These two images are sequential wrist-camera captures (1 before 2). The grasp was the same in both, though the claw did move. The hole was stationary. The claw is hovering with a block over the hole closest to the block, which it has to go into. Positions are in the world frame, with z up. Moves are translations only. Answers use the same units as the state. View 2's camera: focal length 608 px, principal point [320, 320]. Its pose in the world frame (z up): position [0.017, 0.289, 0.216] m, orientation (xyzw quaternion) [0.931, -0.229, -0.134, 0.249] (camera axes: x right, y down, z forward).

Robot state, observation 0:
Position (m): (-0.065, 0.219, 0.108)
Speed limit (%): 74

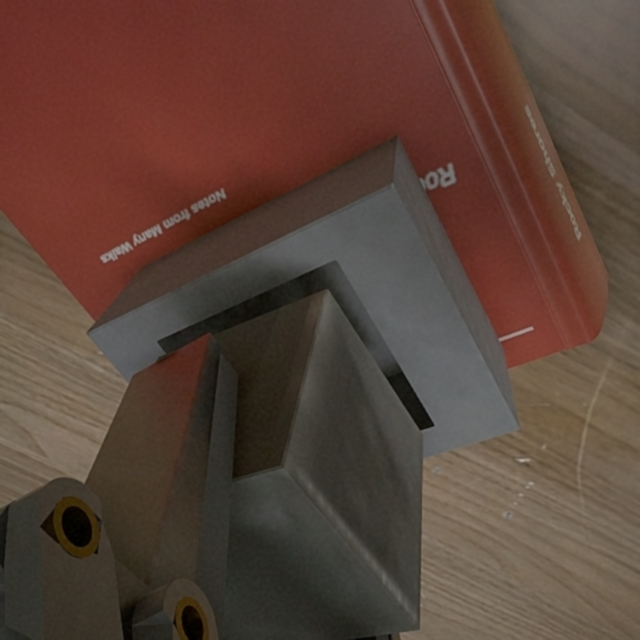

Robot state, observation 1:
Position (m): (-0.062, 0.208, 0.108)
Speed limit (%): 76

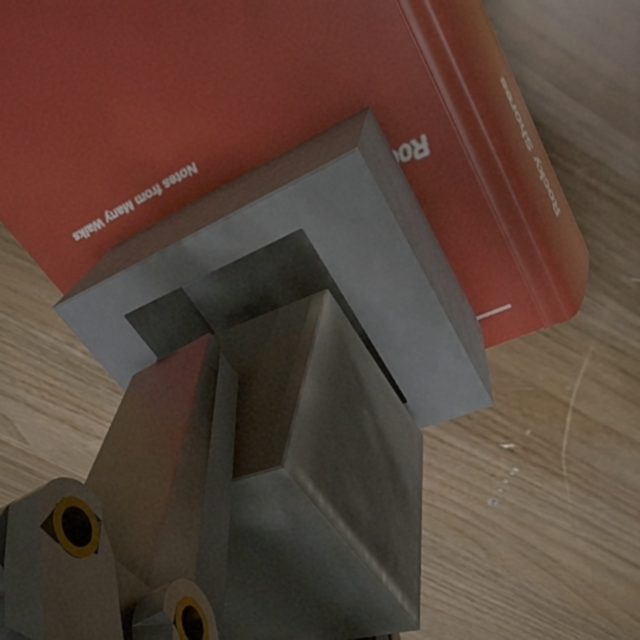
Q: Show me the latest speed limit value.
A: 76%
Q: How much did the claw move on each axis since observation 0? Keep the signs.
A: (0.003, -0.011, 0.000)
